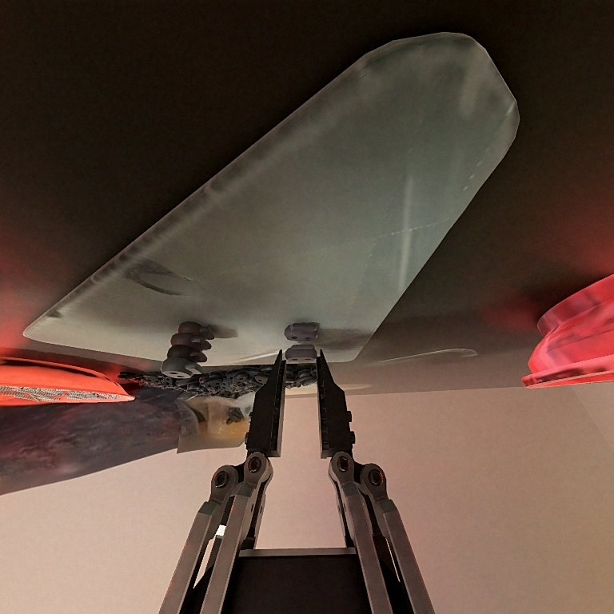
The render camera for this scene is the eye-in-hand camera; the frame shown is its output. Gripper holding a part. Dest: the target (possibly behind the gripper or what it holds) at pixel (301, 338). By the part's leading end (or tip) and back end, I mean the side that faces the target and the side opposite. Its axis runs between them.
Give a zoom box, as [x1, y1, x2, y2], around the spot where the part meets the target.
[240, 300, 340, 400]
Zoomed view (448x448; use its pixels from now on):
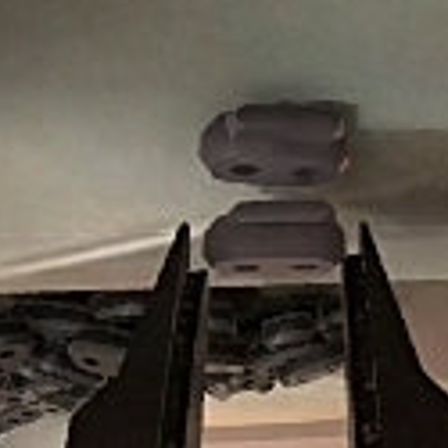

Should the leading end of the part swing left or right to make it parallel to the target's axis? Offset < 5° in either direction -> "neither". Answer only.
neither

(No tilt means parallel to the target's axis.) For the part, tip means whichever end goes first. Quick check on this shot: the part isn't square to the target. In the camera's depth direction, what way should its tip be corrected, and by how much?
Away from the camera, 2°

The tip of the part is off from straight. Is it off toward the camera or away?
toward

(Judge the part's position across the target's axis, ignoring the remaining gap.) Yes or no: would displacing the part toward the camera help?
Yes

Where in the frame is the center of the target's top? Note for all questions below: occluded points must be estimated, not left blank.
[274, 171]

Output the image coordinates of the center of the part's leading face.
[274, 221]

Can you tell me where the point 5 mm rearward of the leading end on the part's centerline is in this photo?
[274, 253]

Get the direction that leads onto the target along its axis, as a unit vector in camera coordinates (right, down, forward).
[-0.03, -0.86, 0.50]

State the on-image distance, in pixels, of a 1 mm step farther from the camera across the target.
2.5

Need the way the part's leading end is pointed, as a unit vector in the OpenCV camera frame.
[-0.01, -0.88, 0.47]

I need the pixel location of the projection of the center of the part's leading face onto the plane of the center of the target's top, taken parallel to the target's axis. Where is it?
[273, 204]

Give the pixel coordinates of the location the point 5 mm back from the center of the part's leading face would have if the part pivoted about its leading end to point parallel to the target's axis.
[274, 253]

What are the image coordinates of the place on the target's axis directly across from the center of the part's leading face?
[275, 189]
